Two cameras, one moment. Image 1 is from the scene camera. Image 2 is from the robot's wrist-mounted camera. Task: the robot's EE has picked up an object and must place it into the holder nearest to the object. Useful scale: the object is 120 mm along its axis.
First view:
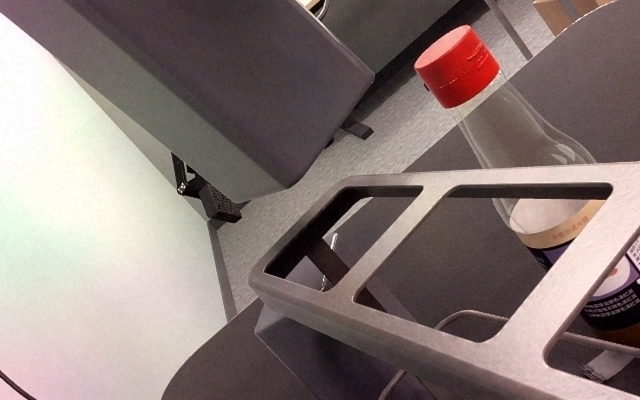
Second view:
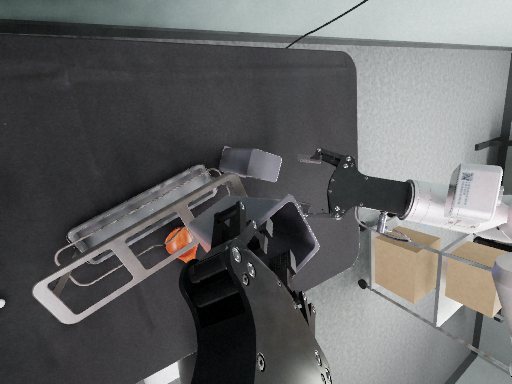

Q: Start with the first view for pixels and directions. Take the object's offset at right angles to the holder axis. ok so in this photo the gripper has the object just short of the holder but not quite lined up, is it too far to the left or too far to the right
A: too far to the right
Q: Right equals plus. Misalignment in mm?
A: 9.9 mm
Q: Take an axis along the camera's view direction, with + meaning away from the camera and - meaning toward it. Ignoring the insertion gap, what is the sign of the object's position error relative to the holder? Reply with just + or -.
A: -
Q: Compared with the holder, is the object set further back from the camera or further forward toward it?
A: Further forward
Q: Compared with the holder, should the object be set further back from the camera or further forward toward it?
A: Further back
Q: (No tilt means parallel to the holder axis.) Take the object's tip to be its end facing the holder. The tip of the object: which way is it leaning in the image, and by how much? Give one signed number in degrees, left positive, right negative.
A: -7.8°
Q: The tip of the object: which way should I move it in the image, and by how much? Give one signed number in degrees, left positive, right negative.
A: 7.8°
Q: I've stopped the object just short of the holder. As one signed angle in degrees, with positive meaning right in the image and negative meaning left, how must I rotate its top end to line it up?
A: 7.8°
